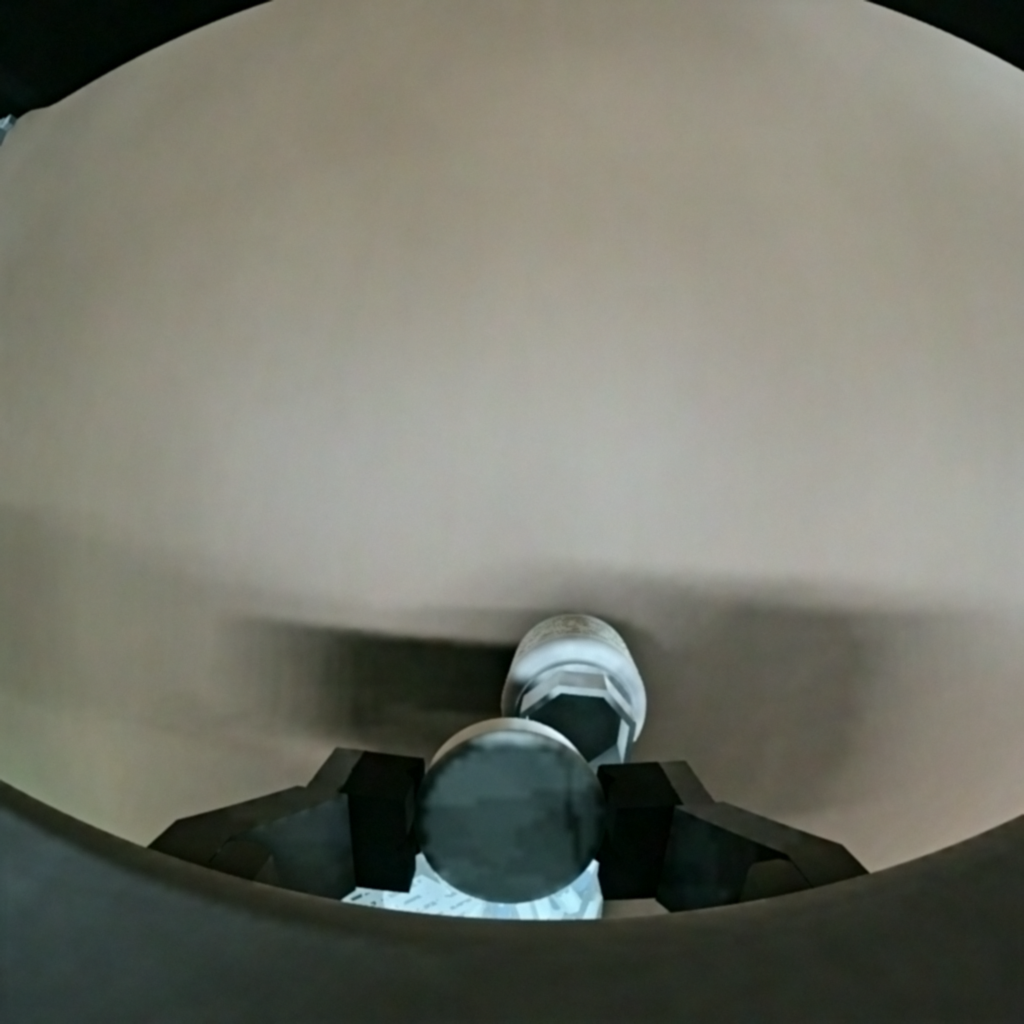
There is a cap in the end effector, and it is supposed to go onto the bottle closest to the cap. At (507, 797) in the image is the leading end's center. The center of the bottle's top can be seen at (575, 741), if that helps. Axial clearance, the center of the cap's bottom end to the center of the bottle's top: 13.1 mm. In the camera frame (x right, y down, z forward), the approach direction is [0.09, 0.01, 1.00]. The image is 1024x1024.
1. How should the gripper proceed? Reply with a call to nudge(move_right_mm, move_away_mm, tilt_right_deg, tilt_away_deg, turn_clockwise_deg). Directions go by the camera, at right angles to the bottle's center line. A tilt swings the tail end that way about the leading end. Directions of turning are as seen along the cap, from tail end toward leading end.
nudge(11.4, -6.4, -7, 14, 0)
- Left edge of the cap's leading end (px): (423, 790)
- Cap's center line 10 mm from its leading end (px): (510, 815)
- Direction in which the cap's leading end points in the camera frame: [-0.04, 0.24, 0.97]
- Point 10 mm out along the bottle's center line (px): (576, 764)
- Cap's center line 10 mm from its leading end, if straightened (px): (501, 827)
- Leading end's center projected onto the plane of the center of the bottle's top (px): (514, 765)
